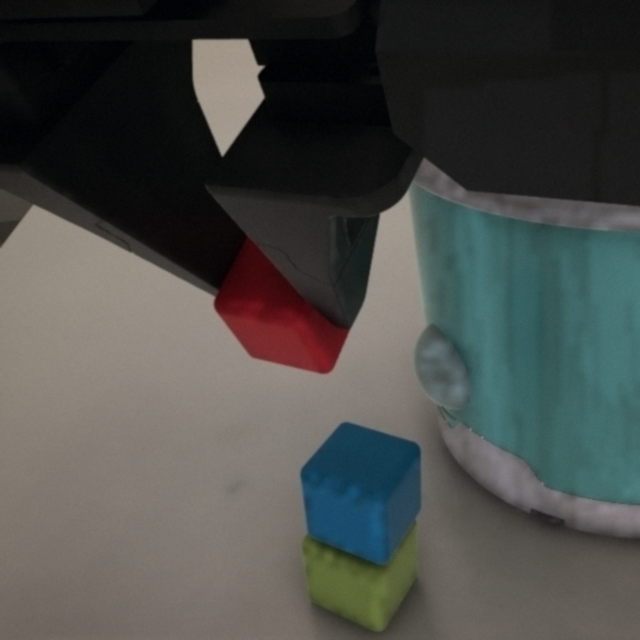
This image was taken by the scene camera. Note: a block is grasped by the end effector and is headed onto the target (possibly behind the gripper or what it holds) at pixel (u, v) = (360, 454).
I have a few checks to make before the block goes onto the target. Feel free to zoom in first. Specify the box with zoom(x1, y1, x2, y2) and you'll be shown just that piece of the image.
zoom(120, 200, 500, 580)
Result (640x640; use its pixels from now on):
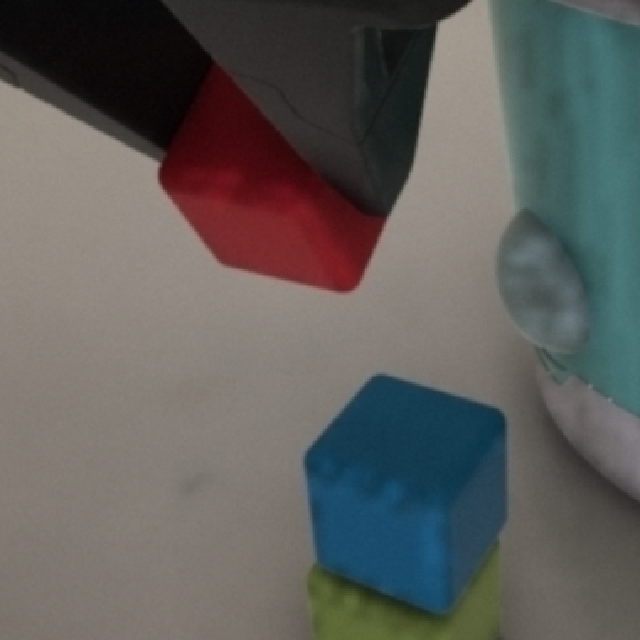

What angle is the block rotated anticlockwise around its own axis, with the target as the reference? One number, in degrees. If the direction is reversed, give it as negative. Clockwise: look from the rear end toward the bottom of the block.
3

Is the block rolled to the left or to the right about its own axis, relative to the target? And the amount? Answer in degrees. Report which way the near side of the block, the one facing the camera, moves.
3° right

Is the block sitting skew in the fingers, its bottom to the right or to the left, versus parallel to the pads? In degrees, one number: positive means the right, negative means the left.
0

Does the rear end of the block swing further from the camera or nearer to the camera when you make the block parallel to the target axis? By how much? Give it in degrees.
26° further

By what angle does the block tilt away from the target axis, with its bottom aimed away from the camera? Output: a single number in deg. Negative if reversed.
26

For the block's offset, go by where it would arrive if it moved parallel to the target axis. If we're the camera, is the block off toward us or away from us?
away from us

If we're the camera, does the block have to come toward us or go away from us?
toward us

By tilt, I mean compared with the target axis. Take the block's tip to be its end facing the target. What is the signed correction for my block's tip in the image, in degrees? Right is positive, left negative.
-14°
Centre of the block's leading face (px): (318, 213)
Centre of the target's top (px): (405, 428)
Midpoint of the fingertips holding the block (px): (290, 180)
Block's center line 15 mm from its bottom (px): (286, 158)
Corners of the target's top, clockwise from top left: (375, 366), (507, 406), (439, 500), (299, 451)
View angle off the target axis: 50°
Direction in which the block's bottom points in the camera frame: [0.30, 0.54, 0.79]
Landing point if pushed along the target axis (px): (337, 401)
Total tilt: 29°
